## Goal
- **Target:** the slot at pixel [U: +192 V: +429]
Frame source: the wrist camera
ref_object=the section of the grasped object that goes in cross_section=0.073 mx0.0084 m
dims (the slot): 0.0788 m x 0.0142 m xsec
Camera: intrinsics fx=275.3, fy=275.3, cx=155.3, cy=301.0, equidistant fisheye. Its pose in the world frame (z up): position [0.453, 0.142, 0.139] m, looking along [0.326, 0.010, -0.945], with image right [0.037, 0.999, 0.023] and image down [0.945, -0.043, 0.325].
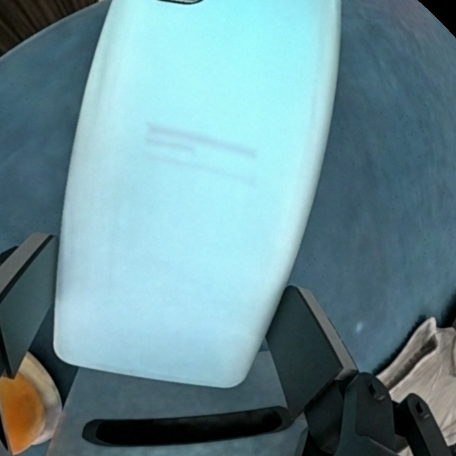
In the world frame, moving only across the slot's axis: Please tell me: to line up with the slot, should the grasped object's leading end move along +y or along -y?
+y

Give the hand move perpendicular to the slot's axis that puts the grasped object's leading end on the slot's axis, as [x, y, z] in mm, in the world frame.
[0.0, 15.7, 4.9]

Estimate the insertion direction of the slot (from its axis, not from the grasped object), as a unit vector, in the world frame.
[1.00, 0.00, 0.00]

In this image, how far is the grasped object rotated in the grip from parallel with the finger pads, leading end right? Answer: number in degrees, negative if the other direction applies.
1

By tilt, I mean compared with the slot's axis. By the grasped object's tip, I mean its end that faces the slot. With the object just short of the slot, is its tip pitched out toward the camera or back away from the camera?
Back away from the camera

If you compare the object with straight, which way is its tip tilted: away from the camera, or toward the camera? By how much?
Away from the camera, 5 degrees

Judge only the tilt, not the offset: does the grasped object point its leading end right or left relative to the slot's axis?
left

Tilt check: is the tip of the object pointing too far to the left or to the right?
left

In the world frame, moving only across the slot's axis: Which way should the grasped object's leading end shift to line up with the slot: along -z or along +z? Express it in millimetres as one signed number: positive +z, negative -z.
4.9

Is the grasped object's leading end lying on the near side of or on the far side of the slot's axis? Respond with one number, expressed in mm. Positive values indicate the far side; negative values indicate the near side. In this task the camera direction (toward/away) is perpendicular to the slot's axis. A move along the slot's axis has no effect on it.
3.8

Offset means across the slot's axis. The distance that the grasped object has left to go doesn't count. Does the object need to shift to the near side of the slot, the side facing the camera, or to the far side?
near
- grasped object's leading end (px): [150, 376]
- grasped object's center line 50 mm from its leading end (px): [182, 243]
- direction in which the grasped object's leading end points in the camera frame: [-0.19, 0.89, 0.41]

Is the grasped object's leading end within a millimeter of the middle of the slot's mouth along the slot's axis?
no
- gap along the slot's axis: 24.8 mm
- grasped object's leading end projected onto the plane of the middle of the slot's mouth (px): [153, 423]
